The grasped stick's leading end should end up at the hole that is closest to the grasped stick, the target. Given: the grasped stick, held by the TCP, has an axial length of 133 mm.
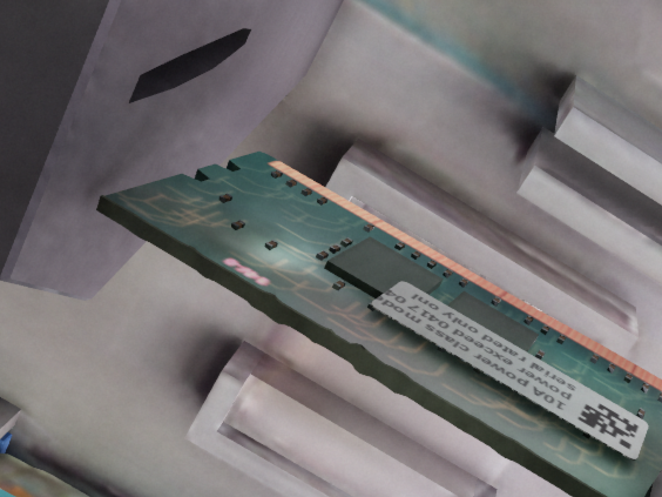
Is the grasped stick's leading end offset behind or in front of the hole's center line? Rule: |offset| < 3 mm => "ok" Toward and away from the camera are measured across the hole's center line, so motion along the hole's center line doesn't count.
ok
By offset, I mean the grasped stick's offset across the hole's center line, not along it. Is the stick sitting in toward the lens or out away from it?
out
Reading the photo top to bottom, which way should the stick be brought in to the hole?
Toward the top
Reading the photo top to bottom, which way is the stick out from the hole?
Toward the bottom
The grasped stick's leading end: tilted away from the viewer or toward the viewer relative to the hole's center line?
Away
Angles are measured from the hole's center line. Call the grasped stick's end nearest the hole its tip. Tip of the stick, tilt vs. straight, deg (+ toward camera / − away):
-13°
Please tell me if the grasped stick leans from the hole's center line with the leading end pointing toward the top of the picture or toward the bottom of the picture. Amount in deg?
1° down
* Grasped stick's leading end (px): (188, 175)
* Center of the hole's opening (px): (197, 62)
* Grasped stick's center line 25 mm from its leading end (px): (388, 292)
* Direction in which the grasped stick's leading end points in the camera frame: [-0.85, -0.50, 0.13]
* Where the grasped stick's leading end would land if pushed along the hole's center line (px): (151, 153)
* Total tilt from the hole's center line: 14°
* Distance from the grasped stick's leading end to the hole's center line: 10.9 mm
